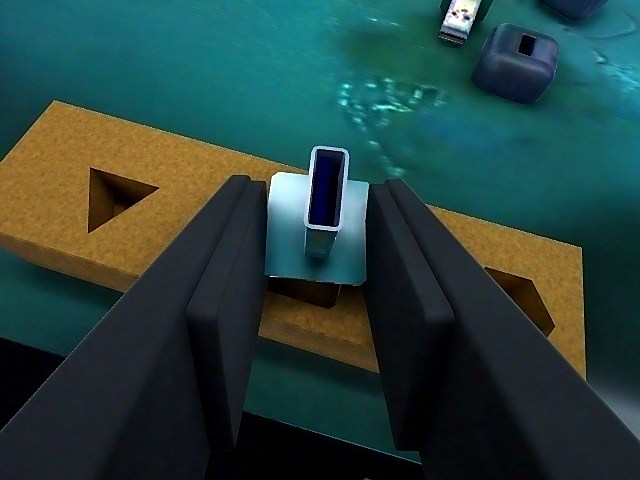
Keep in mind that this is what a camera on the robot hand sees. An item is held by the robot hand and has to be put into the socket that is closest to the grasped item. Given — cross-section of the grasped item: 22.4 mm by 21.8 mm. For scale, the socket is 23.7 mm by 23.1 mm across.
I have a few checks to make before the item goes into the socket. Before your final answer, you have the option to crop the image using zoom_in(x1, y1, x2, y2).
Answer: zoom_in(180, 130, 420, 370)
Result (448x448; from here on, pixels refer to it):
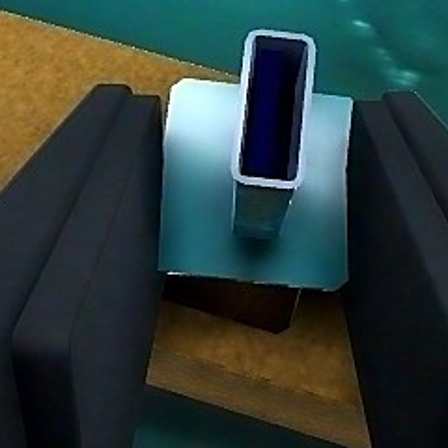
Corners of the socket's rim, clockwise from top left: (174, 128), (333, 174), (287, 337), (109, 283)
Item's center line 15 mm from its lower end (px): (264, 139)
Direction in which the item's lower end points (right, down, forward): [-0.06, 0.26, 0.96]
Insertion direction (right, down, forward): [-0.06, 0.43, 0.90]
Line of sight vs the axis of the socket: 23.4 degrees
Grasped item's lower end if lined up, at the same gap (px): (228, 183)

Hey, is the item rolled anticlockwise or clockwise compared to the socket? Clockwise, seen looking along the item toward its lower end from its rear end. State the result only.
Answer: Anticlockwise

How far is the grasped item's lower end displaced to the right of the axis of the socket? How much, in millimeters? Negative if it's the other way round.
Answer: 3.3

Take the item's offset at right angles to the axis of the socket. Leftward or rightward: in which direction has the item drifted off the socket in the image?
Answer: Rightward

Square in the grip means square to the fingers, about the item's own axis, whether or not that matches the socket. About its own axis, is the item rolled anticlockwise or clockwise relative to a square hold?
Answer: Clockwise

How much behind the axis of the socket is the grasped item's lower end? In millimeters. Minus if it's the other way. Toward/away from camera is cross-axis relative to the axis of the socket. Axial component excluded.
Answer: -0.1

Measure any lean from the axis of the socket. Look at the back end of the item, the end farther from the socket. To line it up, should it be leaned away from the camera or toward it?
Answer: Away

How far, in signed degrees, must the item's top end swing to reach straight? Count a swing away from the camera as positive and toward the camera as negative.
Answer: +10.0°
